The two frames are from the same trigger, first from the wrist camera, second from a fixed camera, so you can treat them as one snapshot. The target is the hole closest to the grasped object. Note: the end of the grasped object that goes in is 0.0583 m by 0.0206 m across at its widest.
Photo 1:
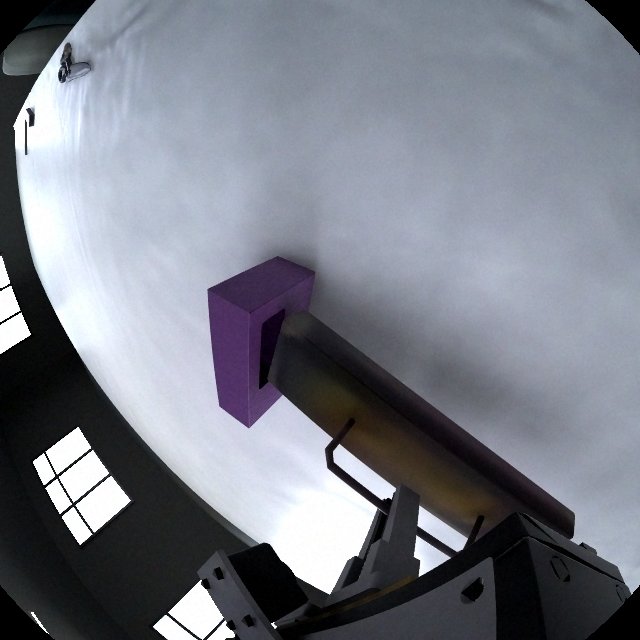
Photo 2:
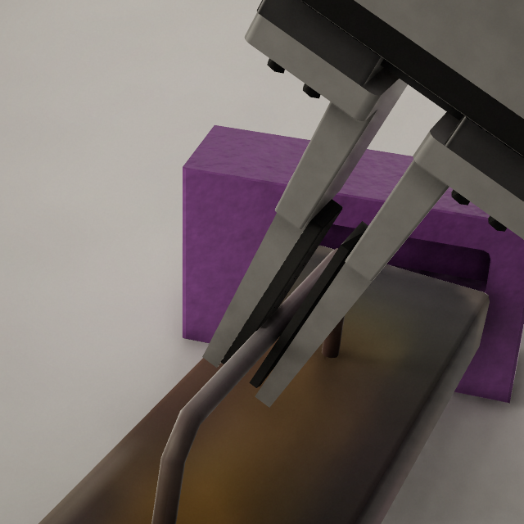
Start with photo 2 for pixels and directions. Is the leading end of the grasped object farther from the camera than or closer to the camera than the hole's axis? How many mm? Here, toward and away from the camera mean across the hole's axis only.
6.1 mm farther
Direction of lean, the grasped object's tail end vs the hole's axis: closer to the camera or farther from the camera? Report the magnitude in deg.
6 degrees closer
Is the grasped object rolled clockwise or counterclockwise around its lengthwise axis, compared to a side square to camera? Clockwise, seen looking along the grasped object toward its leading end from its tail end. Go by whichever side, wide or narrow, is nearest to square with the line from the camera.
Counterclockwise
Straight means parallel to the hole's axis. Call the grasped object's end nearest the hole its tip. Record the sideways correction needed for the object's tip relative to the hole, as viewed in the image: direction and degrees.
Left, 8°
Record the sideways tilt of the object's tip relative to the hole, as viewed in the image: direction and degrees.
Right, 8°
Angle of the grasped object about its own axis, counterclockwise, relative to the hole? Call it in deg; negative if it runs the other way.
-3
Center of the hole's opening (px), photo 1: (271,351)
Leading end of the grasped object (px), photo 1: (283,346)
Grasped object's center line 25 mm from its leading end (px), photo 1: (311,369)
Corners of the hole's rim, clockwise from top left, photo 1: (261,323), (285,306), (278,372), (258,390)
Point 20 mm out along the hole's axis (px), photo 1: (295,366)
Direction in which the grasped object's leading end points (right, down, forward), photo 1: [-0.75, -0.56, 0.35]
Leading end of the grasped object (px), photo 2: (396,294)
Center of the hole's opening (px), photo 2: (390,266)
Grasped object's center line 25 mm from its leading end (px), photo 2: (372,326)
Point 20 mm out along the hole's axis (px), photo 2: (377,299)
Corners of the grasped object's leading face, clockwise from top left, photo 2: (315,242), (491,292), (478,348), (307,296)
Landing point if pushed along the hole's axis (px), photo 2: (399,286)
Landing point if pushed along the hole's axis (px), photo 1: (277,342)
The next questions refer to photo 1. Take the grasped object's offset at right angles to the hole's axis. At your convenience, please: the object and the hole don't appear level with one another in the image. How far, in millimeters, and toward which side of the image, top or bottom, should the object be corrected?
Toward the bottom, 7.5 mm
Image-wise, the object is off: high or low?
High
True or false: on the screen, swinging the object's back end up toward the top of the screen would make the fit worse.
False
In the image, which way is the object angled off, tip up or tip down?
Tip up
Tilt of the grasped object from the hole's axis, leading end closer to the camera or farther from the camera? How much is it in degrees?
0 degrees
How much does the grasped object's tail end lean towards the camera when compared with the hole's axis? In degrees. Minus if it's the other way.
0
